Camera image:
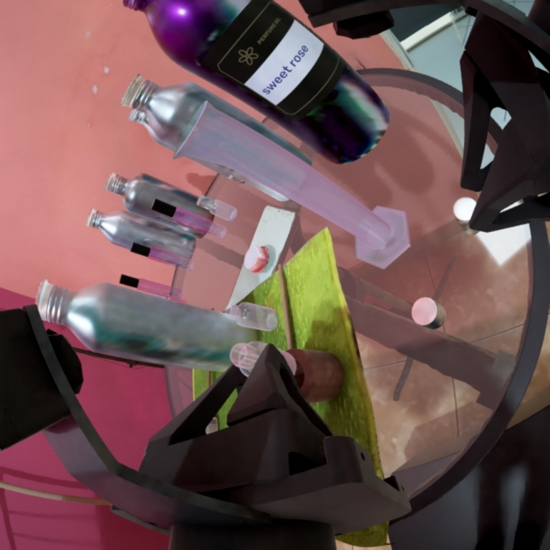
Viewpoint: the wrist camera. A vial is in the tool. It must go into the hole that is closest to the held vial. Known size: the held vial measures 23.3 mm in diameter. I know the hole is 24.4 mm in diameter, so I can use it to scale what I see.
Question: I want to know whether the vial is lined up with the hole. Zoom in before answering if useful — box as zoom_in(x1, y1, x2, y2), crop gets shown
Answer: zoom_in(160, 290, 340, 470)
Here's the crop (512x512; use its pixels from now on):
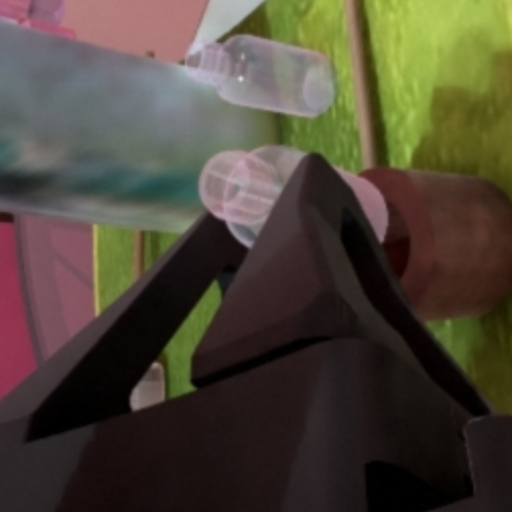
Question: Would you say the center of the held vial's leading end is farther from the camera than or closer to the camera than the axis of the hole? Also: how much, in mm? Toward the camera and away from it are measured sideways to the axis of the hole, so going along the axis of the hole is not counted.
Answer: Farther, 2.7 mm
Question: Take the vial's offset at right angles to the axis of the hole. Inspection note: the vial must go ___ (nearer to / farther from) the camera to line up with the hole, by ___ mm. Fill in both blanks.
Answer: Nearer to, 2.7 mm
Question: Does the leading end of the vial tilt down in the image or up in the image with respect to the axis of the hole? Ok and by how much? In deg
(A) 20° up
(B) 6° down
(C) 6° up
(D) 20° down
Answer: B
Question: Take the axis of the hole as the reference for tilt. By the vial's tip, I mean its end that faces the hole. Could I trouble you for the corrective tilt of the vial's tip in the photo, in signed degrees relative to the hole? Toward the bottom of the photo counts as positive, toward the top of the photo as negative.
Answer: -6°
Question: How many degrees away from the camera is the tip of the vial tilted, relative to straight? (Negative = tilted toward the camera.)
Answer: 20°
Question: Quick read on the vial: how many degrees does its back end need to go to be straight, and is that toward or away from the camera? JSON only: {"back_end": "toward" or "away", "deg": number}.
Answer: {"back_end": "away", "deg": 20}
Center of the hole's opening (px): (374, 246)
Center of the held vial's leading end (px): (348, 223)
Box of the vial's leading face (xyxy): [308, 179, 389, 268]
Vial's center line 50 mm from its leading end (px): (229, 183)
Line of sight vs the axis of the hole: 46°
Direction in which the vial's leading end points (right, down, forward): [0.48, 0.43, 0.76]
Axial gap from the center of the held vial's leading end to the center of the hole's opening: 6.7 mm
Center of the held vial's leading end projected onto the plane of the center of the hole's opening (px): (367, 224)
